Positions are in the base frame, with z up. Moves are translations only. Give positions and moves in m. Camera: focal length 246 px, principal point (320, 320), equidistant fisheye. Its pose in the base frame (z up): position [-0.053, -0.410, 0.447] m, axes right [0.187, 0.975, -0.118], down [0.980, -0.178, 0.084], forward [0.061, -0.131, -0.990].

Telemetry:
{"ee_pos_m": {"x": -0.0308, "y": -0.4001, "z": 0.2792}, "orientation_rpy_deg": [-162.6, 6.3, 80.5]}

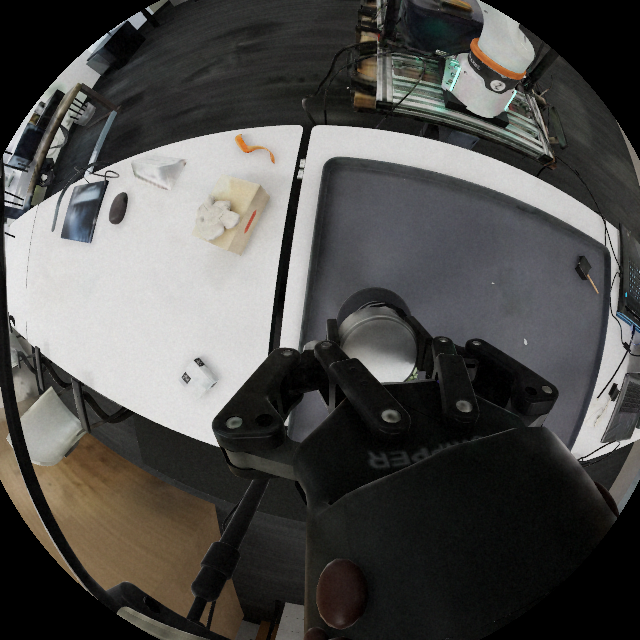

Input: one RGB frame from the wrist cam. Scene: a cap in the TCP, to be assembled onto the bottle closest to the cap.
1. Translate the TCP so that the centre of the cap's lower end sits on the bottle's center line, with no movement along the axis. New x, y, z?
{"x": -0.0342, "y": -0.3906, "z": 0.2792}
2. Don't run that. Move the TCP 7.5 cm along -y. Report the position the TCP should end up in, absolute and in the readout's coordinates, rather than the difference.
{"x": -0.0308, "y": -0.4751, "z": 0.2792}
